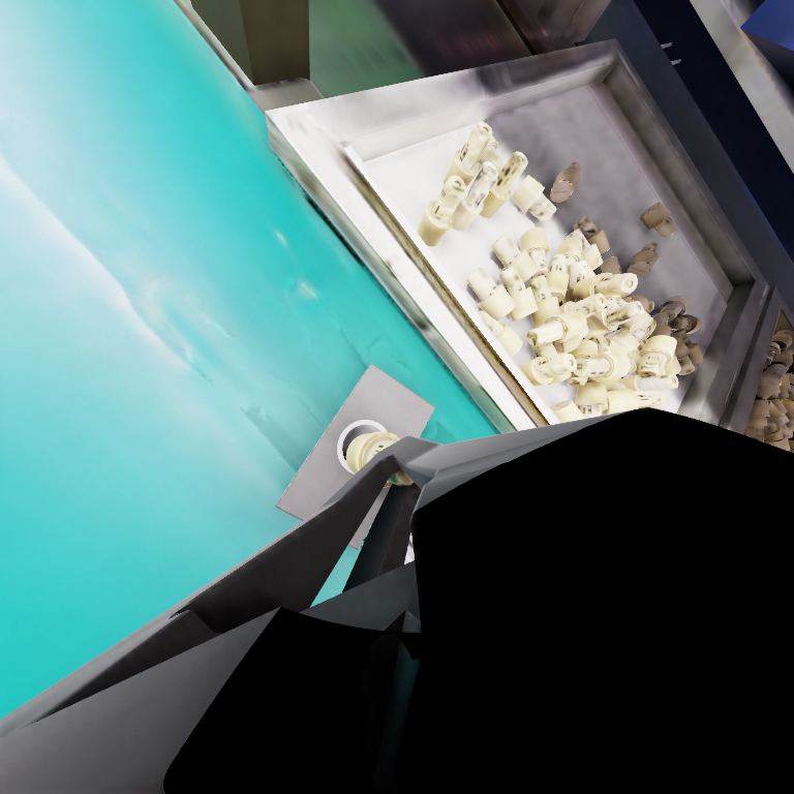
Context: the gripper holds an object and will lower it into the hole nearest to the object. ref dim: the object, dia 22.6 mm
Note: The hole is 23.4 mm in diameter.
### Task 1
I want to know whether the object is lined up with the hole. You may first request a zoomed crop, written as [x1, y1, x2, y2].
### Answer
[310, 380, 430, 500]
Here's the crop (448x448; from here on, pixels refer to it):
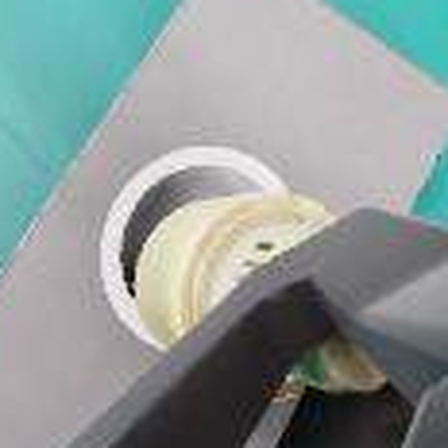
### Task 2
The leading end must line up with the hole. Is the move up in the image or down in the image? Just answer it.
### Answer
up
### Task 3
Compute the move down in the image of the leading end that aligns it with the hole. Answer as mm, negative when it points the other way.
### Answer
-3.1
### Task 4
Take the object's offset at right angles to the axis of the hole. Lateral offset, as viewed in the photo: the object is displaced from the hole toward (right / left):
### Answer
Left
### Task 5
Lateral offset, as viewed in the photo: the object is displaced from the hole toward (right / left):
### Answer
Left
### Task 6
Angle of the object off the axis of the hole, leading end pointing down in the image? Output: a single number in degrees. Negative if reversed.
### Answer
-1
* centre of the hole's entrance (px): (205, 249)
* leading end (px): (209, 278)
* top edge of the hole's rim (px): (207, 163)
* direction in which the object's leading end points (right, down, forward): [-0.48, 0.12, 0.87]
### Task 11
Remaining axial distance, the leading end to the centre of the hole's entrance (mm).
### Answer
Hard to tell when looking along the axis: roughly 5 to 19 mm. A side view would settle it.
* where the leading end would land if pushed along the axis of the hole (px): (198, 272)
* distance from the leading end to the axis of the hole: 3.3 mm
